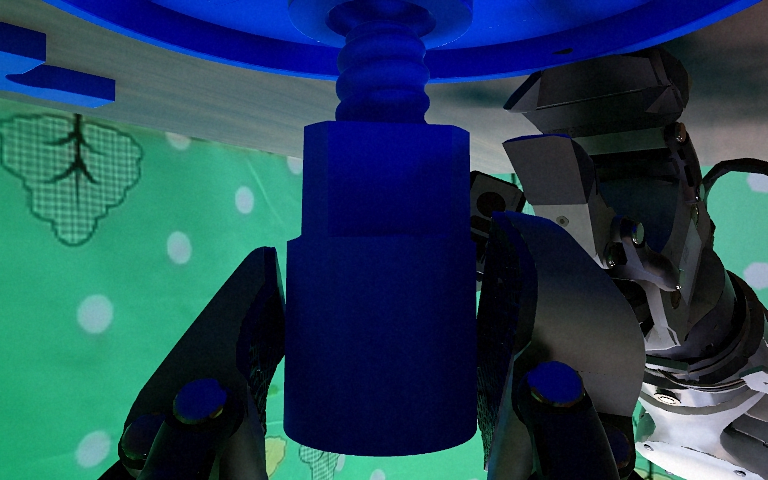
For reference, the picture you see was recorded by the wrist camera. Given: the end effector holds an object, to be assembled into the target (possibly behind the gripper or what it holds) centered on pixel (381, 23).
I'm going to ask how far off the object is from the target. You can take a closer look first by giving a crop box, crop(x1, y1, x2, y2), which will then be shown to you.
crop(130, 0, 550, 420)
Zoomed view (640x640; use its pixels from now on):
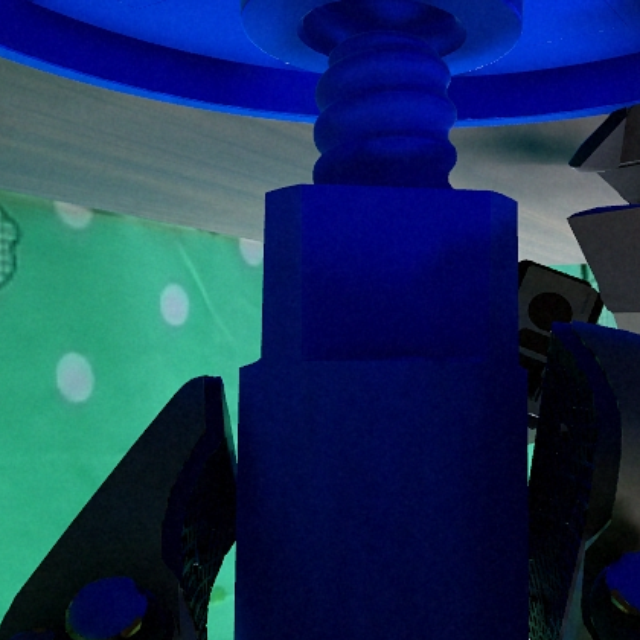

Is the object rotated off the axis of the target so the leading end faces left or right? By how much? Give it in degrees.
1° left

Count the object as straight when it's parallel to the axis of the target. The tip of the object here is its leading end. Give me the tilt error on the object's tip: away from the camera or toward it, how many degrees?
Away from the camera, 5°

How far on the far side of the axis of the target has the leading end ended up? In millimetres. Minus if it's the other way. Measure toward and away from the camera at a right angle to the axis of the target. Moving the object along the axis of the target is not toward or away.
-0.5

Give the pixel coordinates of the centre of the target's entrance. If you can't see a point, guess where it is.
[383, 35]

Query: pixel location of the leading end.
[385, 54]

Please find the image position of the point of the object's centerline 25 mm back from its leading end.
[384, 212]

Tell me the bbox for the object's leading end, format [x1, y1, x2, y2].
[328, 27, 441, 78]

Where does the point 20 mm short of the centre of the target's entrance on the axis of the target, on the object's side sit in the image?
[379, 164]

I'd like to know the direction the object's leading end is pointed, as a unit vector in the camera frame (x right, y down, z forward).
[0.01, -1.00, 0.07]

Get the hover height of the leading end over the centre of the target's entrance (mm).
3.2

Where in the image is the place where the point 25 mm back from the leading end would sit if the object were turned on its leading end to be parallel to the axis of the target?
[380, 215]

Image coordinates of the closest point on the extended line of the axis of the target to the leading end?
[382, 56]

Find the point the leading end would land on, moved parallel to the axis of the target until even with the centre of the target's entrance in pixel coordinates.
[385, 34]

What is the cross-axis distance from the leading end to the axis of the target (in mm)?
0.7

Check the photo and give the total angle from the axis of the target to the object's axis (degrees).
5
